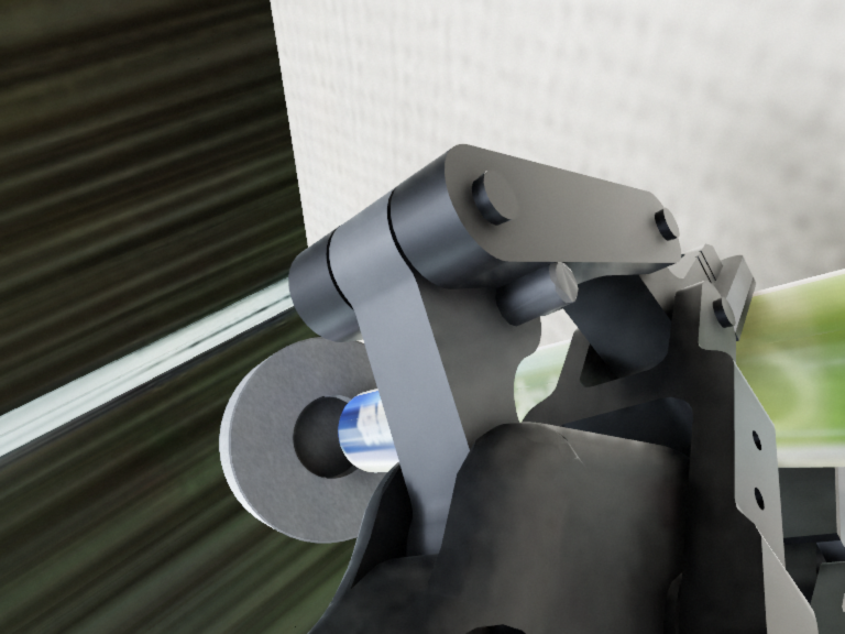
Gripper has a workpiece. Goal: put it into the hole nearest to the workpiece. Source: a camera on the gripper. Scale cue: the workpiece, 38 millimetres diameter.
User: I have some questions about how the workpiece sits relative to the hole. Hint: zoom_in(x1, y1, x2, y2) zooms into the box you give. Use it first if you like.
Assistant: zoom_in(200, 270, 480, 550)
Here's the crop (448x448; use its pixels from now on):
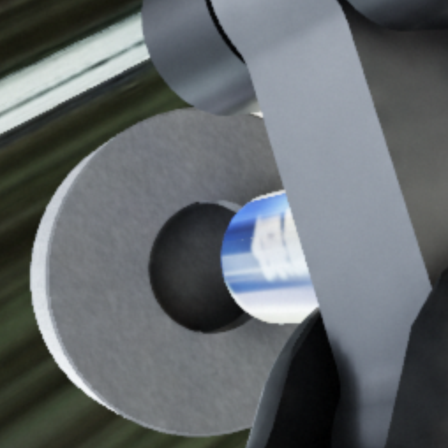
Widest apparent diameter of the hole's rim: 134 px
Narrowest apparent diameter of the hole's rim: 126 px
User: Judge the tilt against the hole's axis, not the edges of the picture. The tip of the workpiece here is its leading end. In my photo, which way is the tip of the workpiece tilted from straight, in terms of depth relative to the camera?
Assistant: Toward the camera
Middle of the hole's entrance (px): [214, 265]
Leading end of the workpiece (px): [277, 257]
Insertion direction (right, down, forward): [-0.42, 0.19, 0.89]
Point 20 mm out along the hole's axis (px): [235, 264]
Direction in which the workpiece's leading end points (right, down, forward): [-0.53, 0.22, 0.82]
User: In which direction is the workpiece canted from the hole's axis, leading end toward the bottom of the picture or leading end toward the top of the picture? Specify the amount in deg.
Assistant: Down, 2°
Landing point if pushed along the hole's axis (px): [271, 258]
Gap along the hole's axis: 5.0 mm
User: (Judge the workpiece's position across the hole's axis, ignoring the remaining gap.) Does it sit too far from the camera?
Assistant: Yes.
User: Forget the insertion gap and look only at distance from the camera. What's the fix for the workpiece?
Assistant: Move it toward the camera.
